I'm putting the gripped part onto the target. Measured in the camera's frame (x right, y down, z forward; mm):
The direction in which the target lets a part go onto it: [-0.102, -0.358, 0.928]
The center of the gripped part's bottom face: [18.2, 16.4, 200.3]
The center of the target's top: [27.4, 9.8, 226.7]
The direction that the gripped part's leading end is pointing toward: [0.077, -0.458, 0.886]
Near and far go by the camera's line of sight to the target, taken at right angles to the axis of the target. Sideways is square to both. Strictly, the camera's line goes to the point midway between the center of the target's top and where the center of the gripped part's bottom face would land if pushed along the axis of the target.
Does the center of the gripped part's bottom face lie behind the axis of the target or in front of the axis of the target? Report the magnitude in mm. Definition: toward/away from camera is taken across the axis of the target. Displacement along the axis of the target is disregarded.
8 mm in front
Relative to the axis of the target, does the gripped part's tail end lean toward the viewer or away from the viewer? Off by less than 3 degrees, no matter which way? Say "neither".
neither
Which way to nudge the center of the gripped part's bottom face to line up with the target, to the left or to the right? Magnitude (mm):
9 mm right
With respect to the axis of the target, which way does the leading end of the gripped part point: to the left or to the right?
Right
